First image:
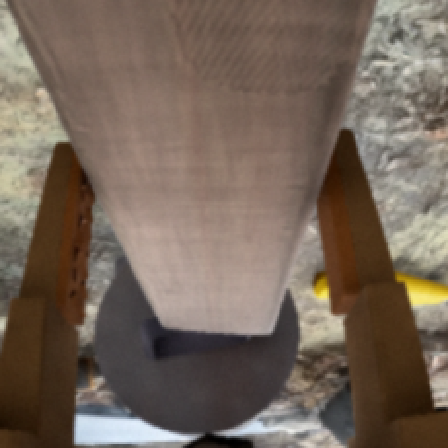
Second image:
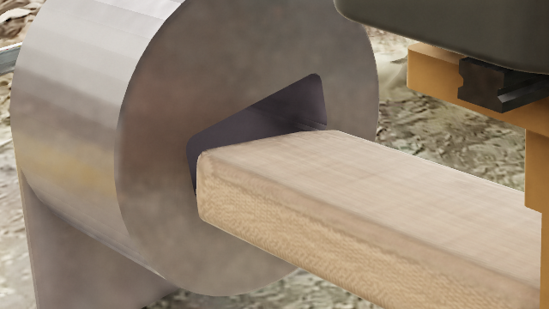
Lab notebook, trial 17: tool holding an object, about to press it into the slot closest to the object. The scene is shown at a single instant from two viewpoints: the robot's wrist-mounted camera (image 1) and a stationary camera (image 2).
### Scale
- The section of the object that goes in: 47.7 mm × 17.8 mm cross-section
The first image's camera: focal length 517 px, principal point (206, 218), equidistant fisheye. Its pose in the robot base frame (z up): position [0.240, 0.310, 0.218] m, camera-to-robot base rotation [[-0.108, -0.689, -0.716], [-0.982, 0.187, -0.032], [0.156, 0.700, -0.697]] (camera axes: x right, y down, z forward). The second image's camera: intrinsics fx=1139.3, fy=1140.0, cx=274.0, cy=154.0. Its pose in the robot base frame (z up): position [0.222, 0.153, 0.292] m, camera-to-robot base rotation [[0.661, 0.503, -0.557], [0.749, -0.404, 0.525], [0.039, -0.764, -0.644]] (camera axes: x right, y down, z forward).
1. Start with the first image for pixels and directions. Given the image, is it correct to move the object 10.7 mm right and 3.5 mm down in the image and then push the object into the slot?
Not yet. That move goes the wrong way. Turn the object 16° counterclockwise, as seen from its tail end. Shift the object 10.7 mm left and 3.5 mm down in the image. Then push it straight in.
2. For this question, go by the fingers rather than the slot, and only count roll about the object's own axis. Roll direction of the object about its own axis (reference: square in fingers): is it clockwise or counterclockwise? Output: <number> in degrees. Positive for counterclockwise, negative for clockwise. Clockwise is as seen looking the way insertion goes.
-6
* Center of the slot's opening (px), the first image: (195, 330)
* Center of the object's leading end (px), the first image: (218, 317)
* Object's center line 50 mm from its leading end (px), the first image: (215, 280)
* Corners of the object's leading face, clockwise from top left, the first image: (175, 297), (264, 303), (262, 336), (172, 330)
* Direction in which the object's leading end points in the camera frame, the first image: [0.05, 0.43, 0.90]
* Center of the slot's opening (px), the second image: (260, 135)
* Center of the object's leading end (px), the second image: (253, 166)
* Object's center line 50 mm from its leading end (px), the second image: (386, 217)
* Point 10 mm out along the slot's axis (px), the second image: (283, 144)
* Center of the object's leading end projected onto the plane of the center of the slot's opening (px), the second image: (230, 156)
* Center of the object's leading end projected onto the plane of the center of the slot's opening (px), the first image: (219, 322)
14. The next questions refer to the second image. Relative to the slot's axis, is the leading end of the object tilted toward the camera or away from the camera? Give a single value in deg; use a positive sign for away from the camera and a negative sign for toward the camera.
+1
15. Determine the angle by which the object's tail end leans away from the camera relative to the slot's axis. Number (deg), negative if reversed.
-1
